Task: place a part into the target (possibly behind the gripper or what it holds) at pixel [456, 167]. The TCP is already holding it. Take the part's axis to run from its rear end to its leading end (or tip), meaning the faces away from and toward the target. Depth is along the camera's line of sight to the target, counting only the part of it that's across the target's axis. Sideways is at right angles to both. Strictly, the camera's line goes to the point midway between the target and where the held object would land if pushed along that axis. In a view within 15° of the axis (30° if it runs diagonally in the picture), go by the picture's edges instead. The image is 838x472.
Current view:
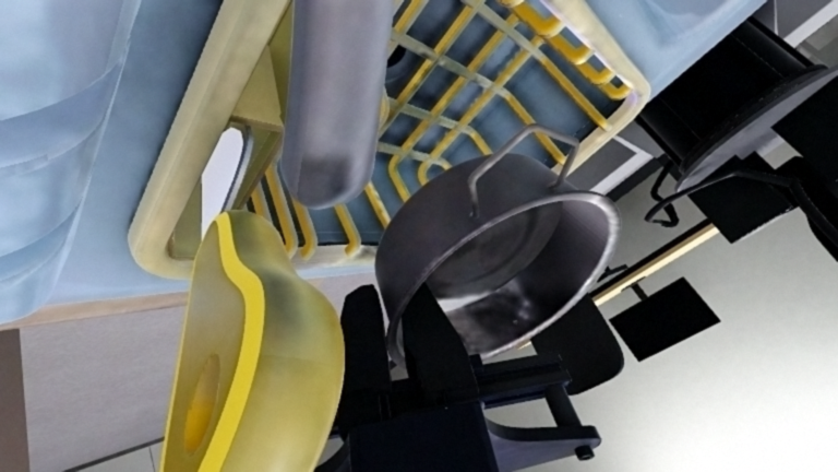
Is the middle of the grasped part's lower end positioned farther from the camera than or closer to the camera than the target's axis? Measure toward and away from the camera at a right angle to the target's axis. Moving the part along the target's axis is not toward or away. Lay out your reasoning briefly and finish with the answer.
Leading end at (466, 233), target at (456, 167)
Gap along the axis ≈ 15.9 mm
Pushed straight in, it lands at (447, 204)
Its miss has a component of 26.7 px farther from the camera
Scale that way ≈ 1.06 px/mm
Offset = 26.7 / 1.06 = 25.2 mm
Answer: farther
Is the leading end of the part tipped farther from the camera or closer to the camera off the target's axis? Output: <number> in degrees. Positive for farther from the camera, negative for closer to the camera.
15
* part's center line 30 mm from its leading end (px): (503, 287)
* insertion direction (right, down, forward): [-0.46, -0.80, 0.38]
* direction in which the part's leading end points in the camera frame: [-0.40, -0.68, 0.62]
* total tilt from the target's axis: 16 deg
